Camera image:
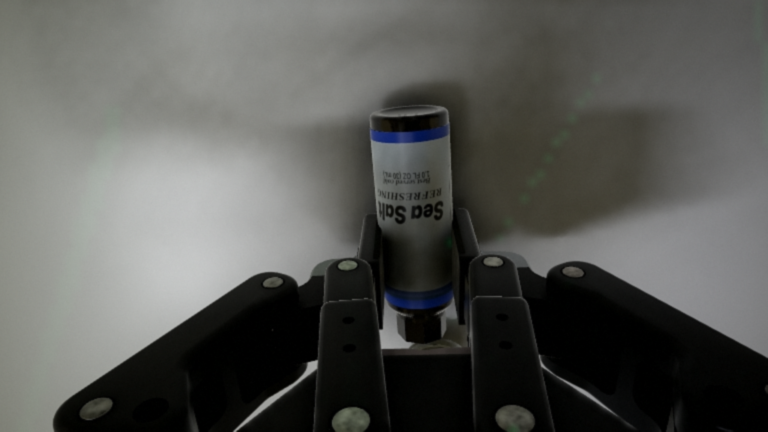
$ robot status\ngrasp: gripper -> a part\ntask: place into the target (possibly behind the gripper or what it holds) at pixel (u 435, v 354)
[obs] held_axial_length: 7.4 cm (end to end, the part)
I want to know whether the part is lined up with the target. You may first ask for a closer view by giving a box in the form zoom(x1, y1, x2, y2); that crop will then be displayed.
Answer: zoom(280, 190, 500, 410)
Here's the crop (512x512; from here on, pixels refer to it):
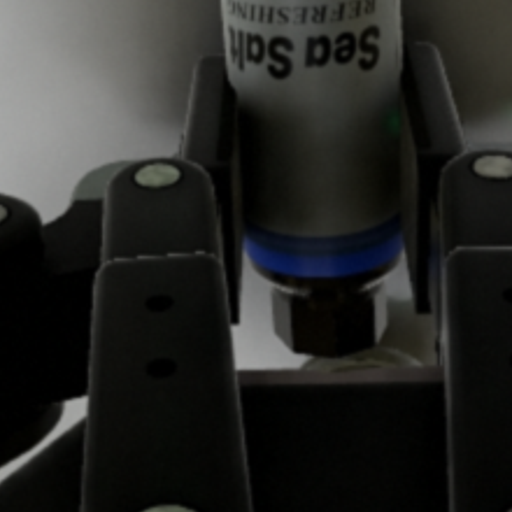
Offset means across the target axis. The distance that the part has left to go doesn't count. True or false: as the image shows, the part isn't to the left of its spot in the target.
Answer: False
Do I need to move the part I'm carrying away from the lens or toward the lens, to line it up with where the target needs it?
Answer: I need to move it toward the lens.
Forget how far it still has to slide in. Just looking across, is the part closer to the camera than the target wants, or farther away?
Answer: farther away
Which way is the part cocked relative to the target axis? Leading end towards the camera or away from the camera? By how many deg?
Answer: Away, 0.2 deg
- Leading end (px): (330, 327)
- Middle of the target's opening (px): (361, 382)
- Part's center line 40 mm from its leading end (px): (314, 70)
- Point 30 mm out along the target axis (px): (352, 196)
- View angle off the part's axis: 58.5 deg
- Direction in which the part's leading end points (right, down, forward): [0.08, 0.94, 0.33]
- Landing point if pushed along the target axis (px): (333, 375)
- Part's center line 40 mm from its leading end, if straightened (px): (316, 70)
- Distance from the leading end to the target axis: 4.5 mm
